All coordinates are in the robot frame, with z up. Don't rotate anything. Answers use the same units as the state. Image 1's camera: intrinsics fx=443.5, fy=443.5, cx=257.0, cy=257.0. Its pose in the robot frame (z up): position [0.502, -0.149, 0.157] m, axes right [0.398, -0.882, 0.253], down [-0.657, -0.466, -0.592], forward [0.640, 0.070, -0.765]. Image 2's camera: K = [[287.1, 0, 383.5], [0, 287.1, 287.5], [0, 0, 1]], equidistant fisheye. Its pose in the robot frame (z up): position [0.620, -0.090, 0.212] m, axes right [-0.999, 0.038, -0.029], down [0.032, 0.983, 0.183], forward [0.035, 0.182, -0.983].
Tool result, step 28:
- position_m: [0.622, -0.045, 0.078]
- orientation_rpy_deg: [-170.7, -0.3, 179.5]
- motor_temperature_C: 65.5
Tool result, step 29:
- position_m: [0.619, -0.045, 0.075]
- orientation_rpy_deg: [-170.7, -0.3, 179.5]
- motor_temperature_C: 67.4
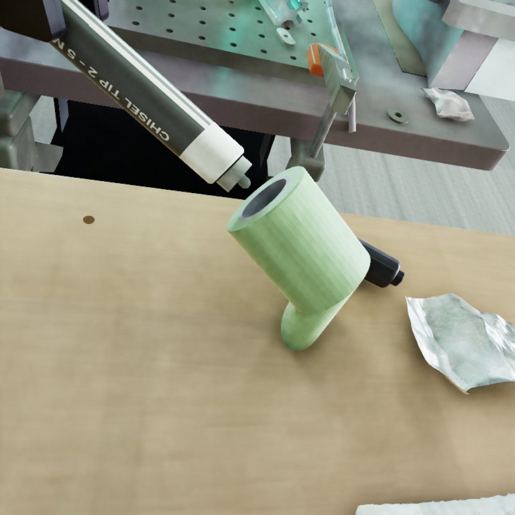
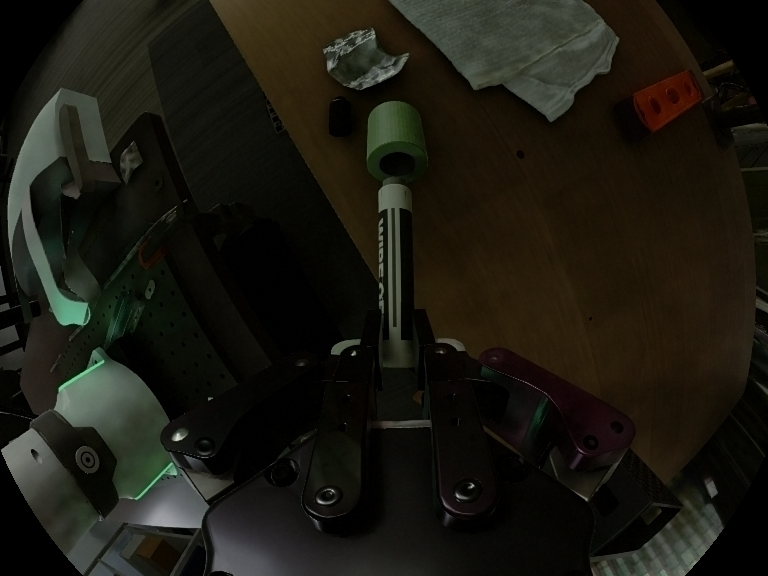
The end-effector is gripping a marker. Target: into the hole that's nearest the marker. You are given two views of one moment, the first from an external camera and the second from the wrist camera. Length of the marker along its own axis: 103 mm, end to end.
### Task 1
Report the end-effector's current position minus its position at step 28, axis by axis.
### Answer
[-0.003, 0.000, -0.003]
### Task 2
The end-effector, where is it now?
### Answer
[0.619, -0.045, 0.075]
